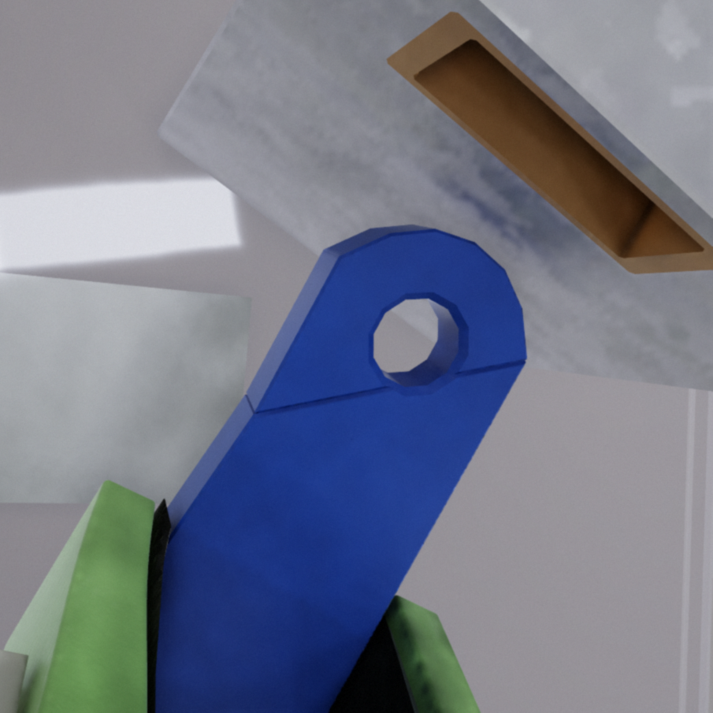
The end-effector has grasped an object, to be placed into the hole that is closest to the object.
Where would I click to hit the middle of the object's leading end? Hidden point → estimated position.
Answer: (464, 241)
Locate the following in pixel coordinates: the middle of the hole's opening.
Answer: (556, 162)
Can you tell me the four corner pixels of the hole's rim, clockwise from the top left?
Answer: (411, 76), (473, 37), (706, 251), (620, 258)
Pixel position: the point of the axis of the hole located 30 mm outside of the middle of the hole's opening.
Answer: (372, 469)
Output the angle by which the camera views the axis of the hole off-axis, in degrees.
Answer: 61.2
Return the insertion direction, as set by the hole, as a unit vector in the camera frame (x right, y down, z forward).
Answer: [0.53, -0.83, 0.18]
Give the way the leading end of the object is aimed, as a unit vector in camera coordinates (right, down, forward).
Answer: [0.51, -0.86, -0.05]
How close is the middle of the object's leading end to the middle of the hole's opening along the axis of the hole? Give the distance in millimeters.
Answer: 3.4 mm
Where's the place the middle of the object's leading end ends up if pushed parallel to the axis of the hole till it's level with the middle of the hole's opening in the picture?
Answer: (479, 215)
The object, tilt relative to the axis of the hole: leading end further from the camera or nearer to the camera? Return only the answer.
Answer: nearer
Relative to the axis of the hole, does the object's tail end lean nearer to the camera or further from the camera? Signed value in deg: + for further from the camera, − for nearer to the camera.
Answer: 13.1
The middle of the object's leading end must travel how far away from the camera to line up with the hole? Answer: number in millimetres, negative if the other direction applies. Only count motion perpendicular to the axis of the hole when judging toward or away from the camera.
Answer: -17.8
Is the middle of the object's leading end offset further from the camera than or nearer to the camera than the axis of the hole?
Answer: further
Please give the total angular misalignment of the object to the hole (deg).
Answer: 13.1
